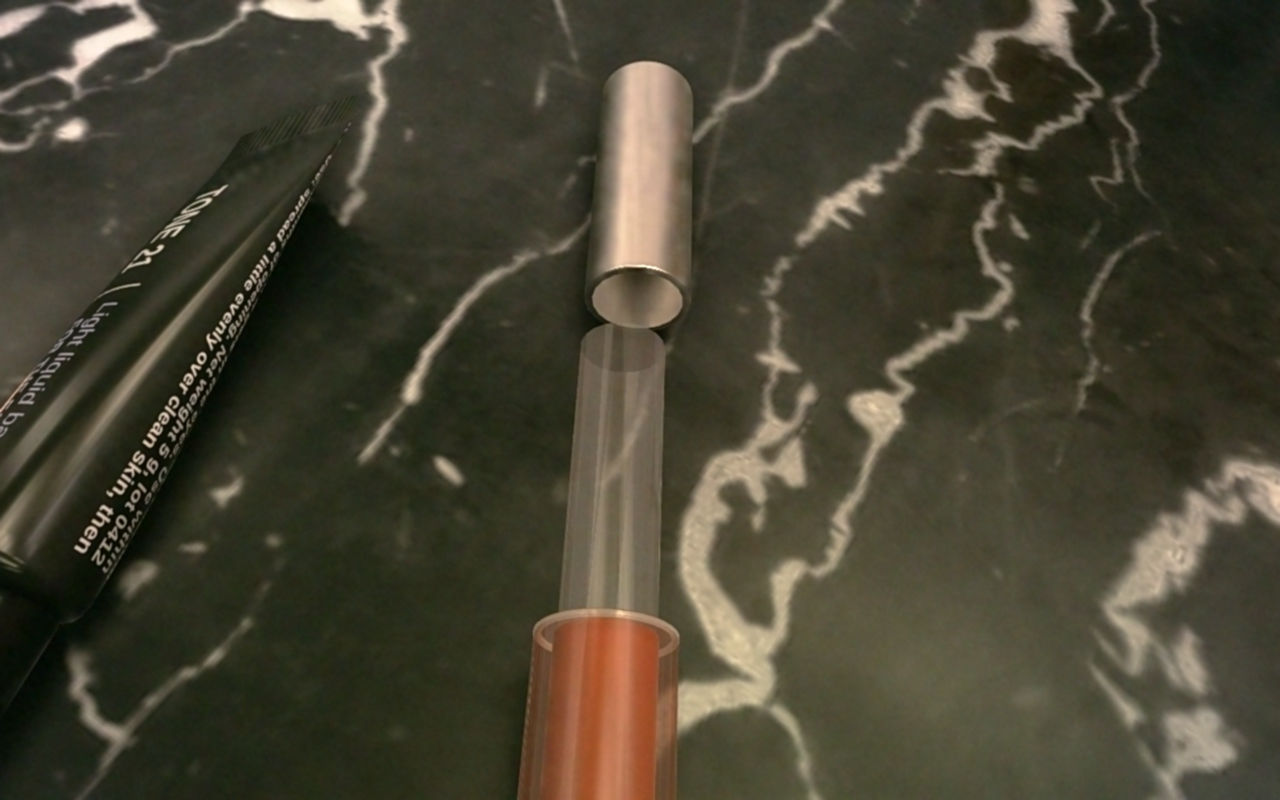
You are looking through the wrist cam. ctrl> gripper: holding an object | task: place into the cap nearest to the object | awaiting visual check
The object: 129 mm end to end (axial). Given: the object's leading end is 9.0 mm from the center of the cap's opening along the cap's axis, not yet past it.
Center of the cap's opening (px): (637, 301)
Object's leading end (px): (622, 348)
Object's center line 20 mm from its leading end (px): (614, 490)
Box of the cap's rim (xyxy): [592, 272, 682, 328]
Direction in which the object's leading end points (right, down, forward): [0.04, -0.84, 0.54]
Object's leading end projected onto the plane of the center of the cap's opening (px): (626, 291)
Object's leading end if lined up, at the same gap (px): (634, 357)

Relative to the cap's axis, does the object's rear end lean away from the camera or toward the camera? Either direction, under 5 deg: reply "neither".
neither

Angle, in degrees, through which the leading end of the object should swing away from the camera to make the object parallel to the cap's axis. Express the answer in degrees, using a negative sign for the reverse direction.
-1

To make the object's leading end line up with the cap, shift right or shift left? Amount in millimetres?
1.5 mm right

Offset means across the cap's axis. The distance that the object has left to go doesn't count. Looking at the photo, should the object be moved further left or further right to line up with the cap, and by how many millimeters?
Further right, 1.5 mm

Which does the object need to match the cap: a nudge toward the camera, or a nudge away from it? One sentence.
It needs a nudge away from the camera.

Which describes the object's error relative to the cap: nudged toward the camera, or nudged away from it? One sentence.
It's nudged toward the camera.
